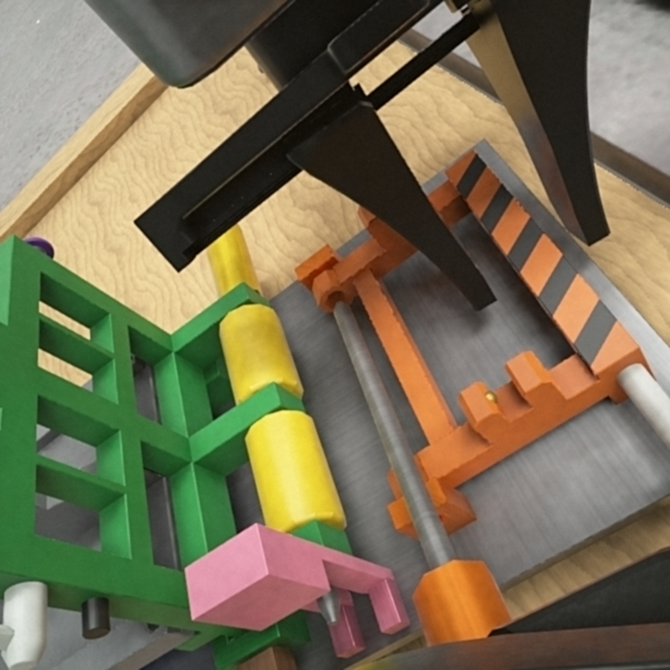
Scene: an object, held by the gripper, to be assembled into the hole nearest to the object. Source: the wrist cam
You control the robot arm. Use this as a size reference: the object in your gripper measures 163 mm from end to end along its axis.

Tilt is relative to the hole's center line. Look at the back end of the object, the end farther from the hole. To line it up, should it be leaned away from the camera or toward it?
Away
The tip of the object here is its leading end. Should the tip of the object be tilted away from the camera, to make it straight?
No
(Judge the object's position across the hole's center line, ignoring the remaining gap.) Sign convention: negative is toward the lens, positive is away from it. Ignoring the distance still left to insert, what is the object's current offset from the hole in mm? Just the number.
-2.3
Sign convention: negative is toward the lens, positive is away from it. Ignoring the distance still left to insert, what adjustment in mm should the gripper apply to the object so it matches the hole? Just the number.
2.3
